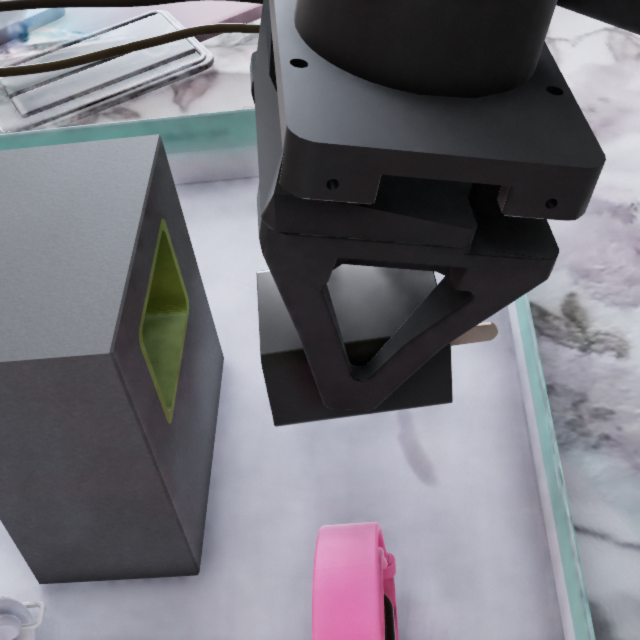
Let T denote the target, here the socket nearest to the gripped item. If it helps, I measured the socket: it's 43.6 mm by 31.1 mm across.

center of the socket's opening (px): (166, 319)
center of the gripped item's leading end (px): (264, 347)
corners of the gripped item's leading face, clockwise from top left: (255, 267), (268, 336), (274, 431), (259, 361)
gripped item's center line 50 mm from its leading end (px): (434, 324)
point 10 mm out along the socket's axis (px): (202, 316)
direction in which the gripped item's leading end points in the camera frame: [-0.99, 0.14, 0.02]
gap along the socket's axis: 23.3 mm
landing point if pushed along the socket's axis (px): (186, 354)
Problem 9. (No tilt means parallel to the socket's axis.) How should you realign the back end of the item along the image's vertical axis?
Tilt it down
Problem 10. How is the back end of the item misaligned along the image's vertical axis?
Tilted up
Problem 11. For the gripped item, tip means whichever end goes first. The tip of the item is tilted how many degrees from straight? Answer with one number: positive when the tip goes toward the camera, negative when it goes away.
+5°
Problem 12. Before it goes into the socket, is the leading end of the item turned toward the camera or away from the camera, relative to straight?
toward
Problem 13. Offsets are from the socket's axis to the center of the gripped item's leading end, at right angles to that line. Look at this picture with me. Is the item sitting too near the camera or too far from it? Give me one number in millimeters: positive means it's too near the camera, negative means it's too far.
-20.1 mm
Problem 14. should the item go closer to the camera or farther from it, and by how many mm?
closer to the camera, 20.1 mm
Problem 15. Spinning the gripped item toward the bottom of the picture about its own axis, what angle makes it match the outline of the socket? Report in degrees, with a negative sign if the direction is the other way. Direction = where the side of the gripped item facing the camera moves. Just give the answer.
2
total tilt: 6°
